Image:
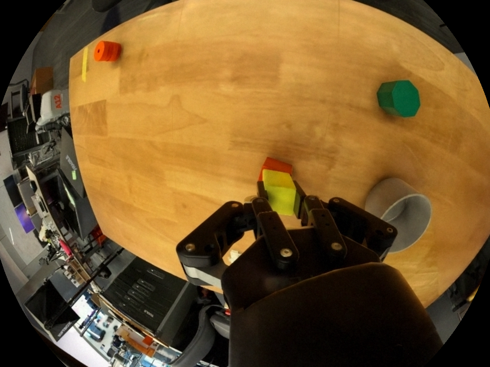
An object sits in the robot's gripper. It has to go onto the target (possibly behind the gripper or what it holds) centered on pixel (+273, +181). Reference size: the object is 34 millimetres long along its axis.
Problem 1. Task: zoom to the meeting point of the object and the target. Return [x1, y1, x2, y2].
[230, 130, 330, 230]
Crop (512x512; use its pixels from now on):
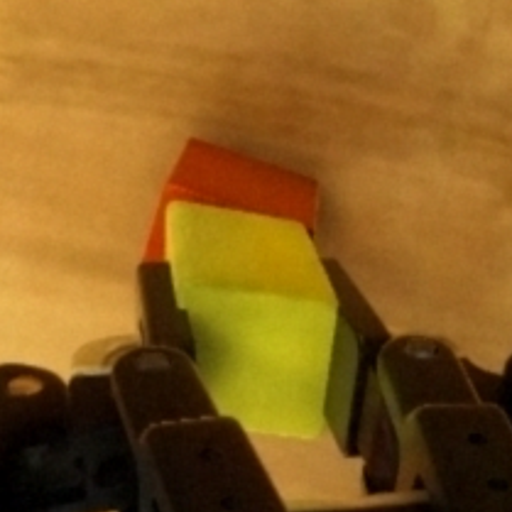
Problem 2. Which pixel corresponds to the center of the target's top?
(220, 264)
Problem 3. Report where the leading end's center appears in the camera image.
(233, 273)
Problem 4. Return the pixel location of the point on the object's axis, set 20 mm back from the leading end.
(247, 324)
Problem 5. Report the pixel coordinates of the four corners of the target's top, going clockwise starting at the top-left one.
(166, 179), (317, 232), (271, 345), (129, 295)
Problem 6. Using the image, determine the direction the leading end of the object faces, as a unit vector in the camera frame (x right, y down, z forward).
[0.02, -0.47, 0.88]
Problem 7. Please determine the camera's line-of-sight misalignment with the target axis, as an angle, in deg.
26
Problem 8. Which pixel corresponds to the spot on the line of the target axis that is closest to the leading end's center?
(217, 277)
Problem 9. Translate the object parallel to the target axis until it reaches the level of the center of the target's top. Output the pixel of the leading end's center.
(236, 261)
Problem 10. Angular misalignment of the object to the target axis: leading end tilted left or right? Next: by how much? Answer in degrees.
14° left
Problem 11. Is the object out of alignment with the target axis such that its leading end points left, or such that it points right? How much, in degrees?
14° left
